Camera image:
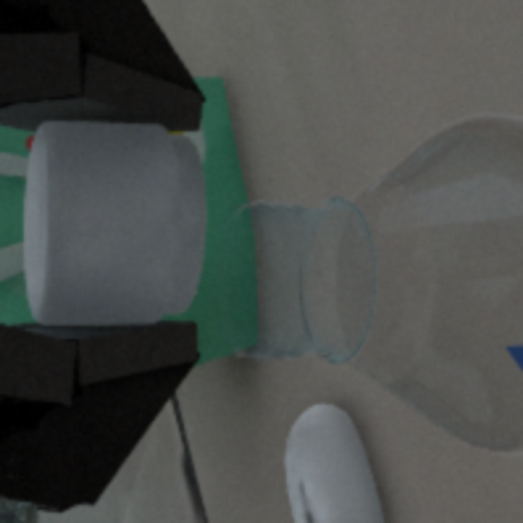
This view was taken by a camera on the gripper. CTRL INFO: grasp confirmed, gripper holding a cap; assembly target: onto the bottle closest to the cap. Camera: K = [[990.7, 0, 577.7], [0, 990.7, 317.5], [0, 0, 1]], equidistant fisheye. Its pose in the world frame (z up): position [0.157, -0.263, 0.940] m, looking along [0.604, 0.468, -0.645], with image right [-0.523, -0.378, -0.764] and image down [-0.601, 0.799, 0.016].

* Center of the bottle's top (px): [249, 280]
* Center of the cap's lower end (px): [180, 224]
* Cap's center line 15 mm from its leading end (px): [92, 223]
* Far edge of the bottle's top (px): [223, 278]
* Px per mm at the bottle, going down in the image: 6.0
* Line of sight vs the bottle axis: 69 deg
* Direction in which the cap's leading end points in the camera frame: [0.78, -0.02, 0.63]
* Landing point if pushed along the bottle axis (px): [248, 226]

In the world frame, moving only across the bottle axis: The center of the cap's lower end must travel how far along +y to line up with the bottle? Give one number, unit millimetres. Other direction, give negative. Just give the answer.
7

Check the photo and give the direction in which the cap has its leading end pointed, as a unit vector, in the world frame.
[-0.01, -0.02, -1.00]

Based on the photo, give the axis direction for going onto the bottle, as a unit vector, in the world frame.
[0.00, 0.00, -1.00]

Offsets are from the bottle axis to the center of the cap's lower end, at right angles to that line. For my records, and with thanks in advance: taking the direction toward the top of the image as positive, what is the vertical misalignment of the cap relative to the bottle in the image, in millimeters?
+9 mm

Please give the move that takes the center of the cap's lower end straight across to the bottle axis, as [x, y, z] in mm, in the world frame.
[-6.1, 6.8, 0.0]

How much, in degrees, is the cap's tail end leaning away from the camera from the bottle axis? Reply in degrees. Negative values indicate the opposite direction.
1

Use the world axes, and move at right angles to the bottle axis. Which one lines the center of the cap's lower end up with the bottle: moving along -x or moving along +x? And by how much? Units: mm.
6 mm -x

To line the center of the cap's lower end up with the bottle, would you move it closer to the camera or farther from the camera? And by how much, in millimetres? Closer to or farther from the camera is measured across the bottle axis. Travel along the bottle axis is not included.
1 mm closer

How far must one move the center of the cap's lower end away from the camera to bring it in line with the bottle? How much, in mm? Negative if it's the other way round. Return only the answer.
-1

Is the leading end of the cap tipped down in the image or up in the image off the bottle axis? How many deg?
0 deg

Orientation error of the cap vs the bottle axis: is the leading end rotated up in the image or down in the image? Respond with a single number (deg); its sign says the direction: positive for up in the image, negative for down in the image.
0
